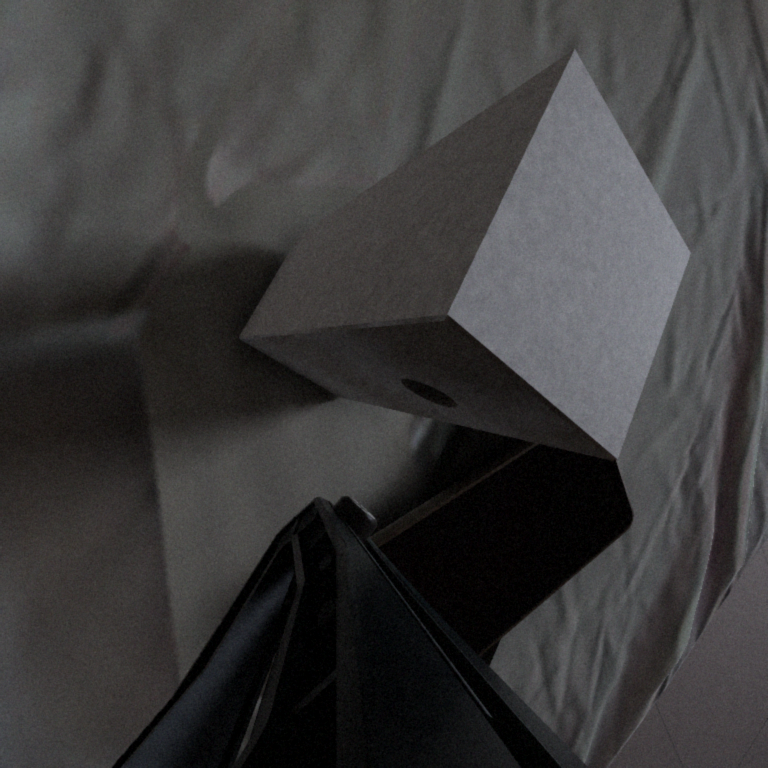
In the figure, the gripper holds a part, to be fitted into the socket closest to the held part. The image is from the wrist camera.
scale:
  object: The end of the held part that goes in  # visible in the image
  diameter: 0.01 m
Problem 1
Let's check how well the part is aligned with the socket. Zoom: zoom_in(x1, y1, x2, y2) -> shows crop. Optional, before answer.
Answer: zoom_in(260, 330, 510, 580)
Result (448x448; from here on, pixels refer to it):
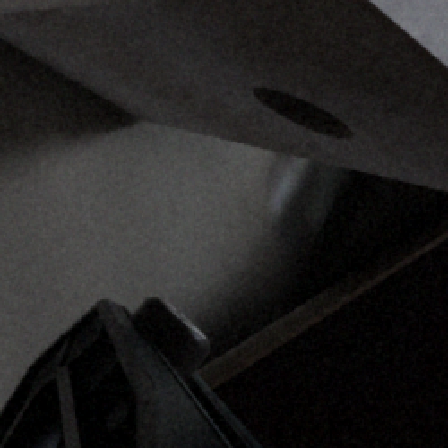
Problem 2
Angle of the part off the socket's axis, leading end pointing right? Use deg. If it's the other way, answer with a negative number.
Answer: 14
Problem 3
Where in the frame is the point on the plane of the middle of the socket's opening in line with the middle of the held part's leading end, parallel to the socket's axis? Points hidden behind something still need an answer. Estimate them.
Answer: (286, 102)
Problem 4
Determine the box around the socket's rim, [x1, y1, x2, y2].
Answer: [253, 87, 353, 138]
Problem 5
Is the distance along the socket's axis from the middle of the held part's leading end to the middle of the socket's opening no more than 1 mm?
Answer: No
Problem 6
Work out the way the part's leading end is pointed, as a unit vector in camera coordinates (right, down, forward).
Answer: [0.64, -0.74, 0.18]
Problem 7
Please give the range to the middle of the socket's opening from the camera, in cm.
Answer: 9.5 cm
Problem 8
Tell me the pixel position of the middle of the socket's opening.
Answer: (302, 113)
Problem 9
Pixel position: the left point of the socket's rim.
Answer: (252, 90)
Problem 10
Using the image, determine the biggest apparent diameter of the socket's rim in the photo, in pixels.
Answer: 110 px
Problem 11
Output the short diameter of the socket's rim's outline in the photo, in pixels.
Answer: 24 px
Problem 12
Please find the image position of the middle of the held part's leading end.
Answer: (183, 318)
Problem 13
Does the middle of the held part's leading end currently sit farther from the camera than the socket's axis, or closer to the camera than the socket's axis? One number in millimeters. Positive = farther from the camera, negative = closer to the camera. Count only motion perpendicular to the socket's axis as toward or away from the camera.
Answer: -2.0
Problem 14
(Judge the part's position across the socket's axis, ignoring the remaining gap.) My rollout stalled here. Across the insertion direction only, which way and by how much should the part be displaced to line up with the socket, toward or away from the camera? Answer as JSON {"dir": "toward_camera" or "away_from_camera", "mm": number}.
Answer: {"dir": "away_from_camera", "mm": 2.0}
